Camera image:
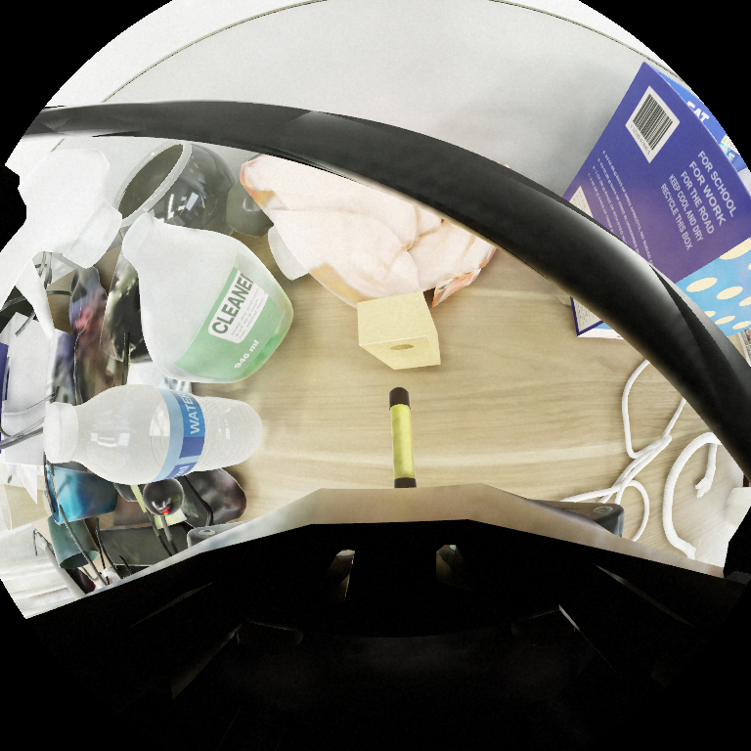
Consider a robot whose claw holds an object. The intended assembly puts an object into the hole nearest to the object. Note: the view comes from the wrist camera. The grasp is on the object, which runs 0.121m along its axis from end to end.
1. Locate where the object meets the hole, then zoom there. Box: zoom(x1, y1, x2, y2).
zoom(320, 330, 470, 480)
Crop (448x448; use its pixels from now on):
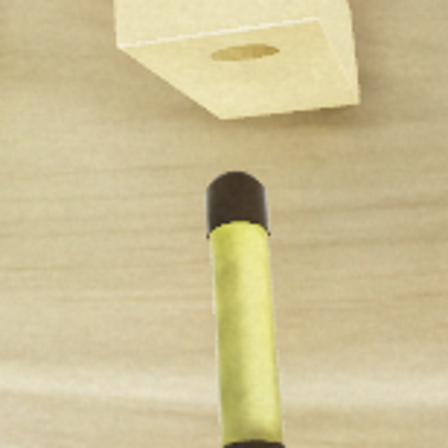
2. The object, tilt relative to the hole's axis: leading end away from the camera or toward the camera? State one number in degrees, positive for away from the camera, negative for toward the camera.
24
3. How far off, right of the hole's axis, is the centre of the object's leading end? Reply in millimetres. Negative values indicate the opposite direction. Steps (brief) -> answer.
Leading end at [233, 180], hole at [243, 53]
Gap along the axis ≈ 27.6 mm
Pushed straight in, it lands at [224, 57]
Its miss has a component of 19.1 px left
Scale that way ≈ 4.49 px/mm
Offset = 19.1 / 4.49 = 4.3 mm
=> -4.3
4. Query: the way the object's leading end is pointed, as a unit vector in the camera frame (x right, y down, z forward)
[0.02, -0.83, 0.56]
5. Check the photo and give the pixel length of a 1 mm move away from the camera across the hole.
1.2
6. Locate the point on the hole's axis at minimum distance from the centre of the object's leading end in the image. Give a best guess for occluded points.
[253, 177]
